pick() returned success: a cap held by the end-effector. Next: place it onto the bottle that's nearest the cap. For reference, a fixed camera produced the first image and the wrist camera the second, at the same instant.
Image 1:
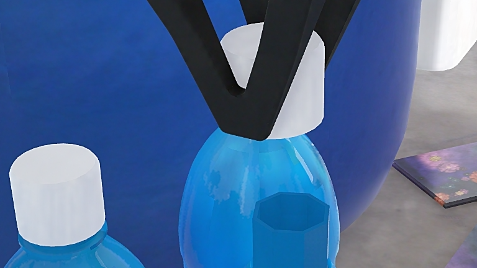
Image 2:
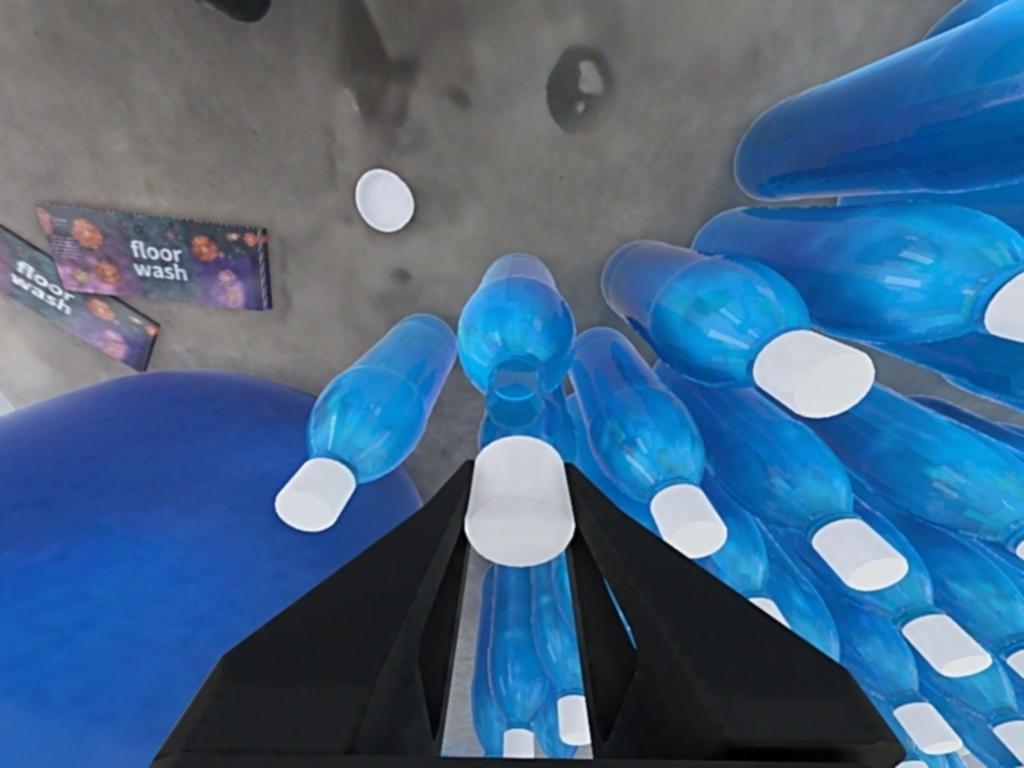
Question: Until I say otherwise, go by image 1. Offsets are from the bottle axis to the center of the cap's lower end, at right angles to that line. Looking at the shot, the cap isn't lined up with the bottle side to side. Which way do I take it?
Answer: Right
